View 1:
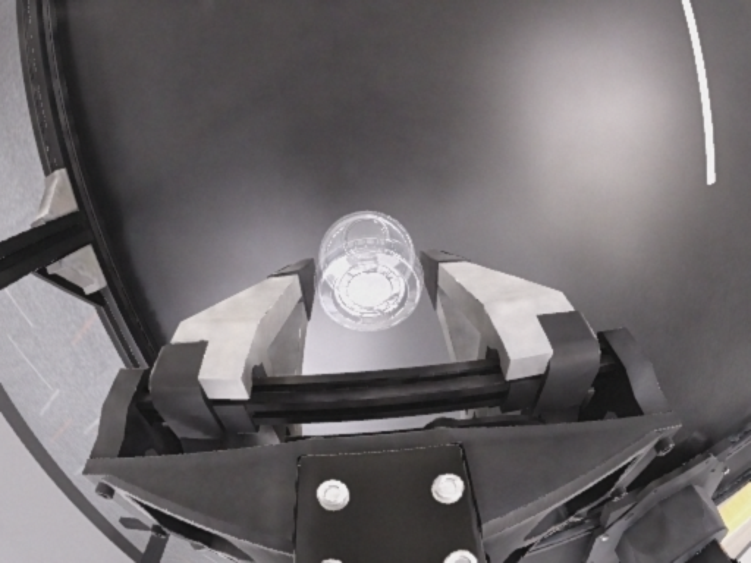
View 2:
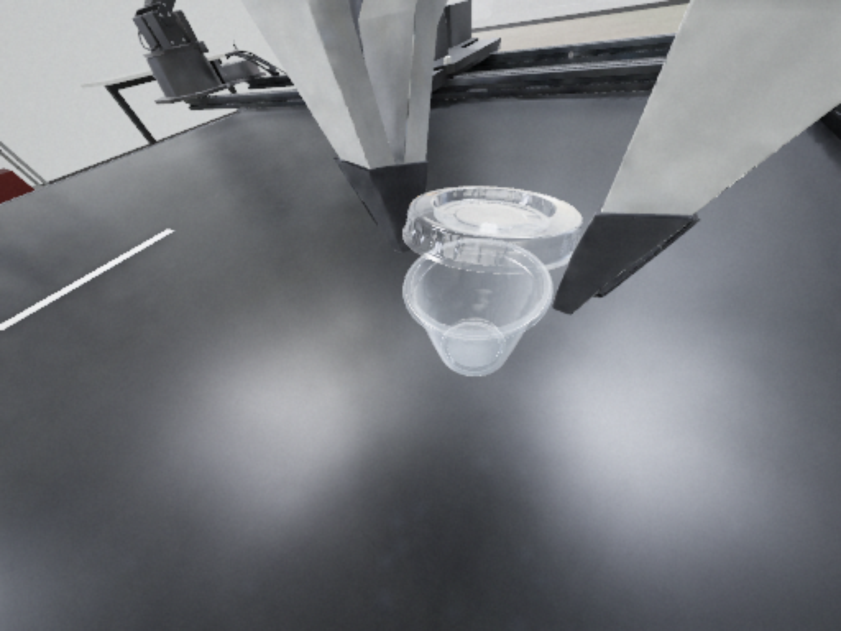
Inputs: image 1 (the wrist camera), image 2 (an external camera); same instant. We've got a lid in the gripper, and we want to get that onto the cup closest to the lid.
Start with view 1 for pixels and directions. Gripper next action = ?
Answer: Tilt the lid's tail end 14° toward the viewer, pivoting on its leading end. Shift the lid 0.5 mm to the left and 7.1 mm toward the viewer. Then slide it straight on.

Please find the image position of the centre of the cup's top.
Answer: (366, 259)

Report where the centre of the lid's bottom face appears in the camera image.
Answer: (369, 283)

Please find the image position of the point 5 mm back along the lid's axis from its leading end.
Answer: (369, 290)

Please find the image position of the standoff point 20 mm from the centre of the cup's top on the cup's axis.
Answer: (367, 274)

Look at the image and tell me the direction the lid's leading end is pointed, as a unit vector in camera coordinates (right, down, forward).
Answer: [-0.06, -0.58, 0.81]

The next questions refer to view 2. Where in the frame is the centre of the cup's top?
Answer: (474, 279)

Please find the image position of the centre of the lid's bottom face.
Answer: (487, 232)

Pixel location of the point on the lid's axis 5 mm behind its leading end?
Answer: (490, 214)

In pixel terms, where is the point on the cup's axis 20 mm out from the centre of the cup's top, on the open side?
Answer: (475, 217)

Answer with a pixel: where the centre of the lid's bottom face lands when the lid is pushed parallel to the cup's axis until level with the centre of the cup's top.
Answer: (485, 265)

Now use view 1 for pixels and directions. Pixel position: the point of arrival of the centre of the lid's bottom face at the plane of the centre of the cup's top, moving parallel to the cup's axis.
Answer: (368, 274)
